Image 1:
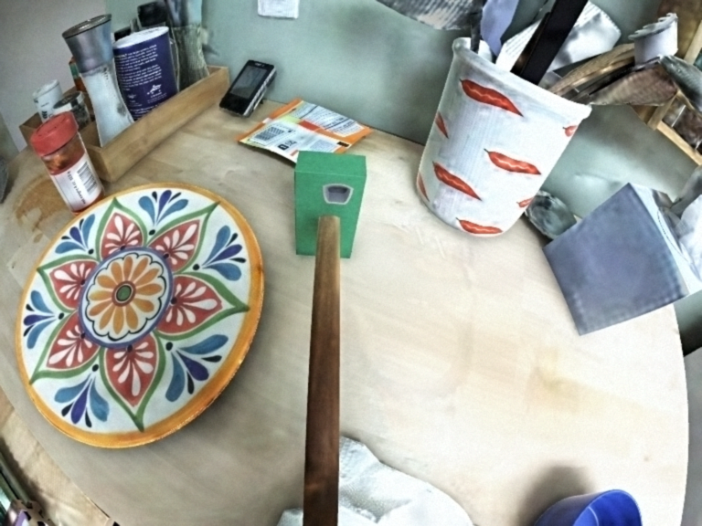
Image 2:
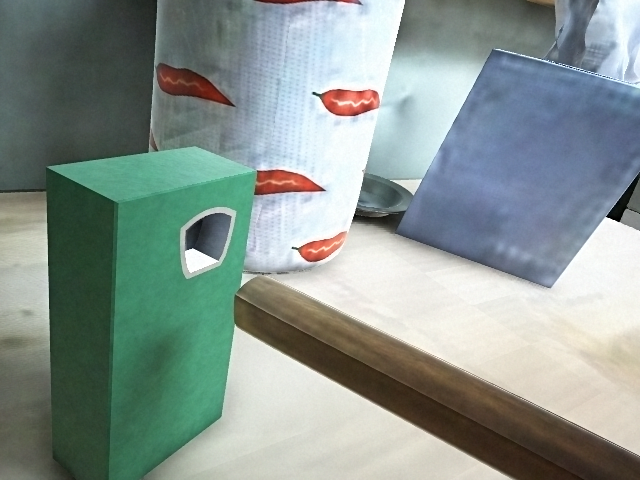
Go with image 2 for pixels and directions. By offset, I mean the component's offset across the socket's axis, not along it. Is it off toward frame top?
No
